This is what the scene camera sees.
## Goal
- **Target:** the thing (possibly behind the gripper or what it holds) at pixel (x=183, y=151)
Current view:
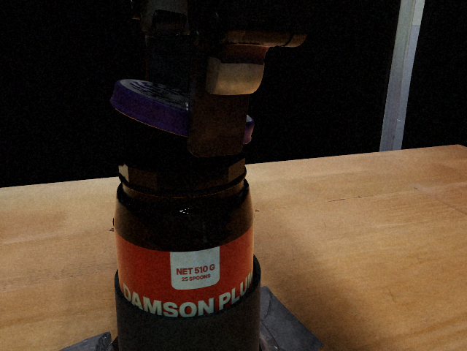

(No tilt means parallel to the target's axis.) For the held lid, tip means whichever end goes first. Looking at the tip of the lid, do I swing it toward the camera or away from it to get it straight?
Away

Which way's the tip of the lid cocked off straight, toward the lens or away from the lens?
Toward

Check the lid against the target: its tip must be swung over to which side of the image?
Right

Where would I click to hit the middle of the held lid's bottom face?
(183, 119)

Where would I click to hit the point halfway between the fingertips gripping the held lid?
(187, 138)

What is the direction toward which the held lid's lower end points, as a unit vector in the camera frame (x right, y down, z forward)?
[-0.29, 0.91, 0.28]

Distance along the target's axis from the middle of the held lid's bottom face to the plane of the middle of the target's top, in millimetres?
14.8 mm

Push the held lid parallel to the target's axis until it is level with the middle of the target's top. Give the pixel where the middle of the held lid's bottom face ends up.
(184, 149)

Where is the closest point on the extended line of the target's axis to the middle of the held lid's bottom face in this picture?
(182, 121)

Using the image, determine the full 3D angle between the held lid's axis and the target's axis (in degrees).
17 deg
